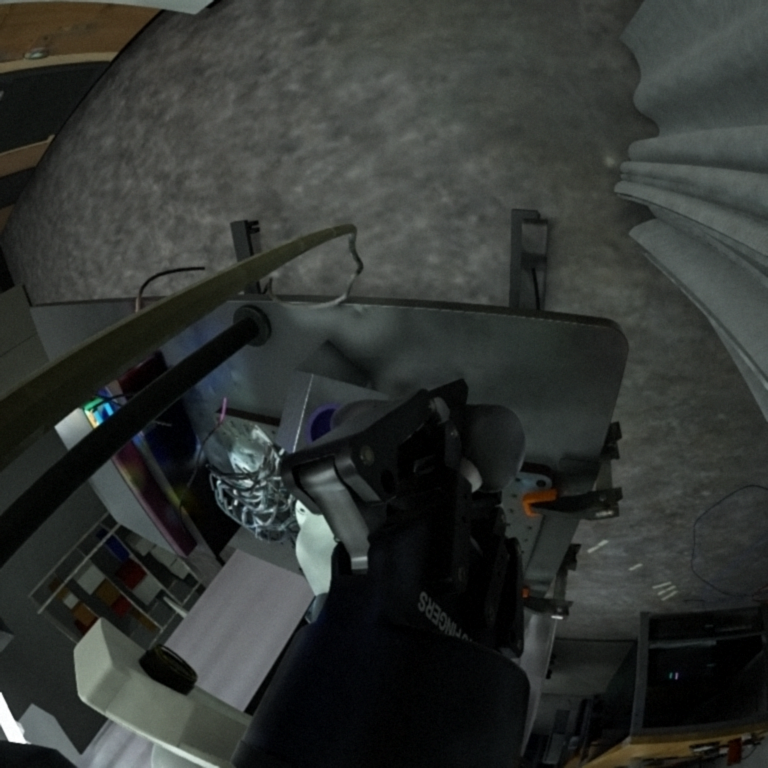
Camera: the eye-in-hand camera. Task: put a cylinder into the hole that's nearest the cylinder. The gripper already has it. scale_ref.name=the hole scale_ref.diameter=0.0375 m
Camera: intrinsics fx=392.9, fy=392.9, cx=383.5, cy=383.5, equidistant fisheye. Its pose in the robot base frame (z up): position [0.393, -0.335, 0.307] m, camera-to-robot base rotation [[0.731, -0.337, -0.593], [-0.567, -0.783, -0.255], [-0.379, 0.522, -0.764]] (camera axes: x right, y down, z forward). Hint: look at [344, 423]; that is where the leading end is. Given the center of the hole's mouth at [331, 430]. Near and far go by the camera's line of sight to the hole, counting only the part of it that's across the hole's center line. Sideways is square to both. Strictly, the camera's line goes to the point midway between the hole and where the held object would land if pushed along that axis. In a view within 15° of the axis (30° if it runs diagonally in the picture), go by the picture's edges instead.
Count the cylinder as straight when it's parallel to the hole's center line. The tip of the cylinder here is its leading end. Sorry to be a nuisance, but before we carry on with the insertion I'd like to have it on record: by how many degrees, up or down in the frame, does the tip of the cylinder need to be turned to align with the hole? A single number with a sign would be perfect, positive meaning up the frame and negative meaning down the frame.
+4.6°

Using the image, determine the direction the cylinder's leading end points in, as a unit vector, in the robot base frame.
[-0.89, 0.10, -0.44]

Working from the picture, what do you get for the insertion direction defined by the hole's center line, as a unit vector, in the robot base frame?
[-0.86, 0.17, -0.48]

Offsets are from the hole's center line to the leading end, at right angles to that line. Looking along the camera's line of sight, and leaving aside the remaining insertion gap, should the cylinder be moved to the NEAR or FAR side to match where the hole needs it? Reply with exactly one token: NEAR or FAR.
FAR

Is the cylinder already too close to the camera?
Yes

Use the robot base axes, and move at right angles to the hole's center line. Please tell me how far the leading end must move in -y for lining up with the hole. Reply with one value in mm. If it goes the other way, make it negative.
13
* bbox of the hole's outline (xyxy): [310, 408, 350, 452]
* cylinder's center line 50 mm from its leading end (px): [379, 430]
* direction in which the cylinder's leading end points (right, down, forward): [-0.55, -0.01, 0.84]
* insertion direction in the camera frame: [-0.54, -0.09, 0.84]
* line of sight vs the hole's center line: 27.9°
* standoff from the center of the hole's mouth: 33 mm
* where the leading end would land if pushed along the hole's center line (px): [325, 415]
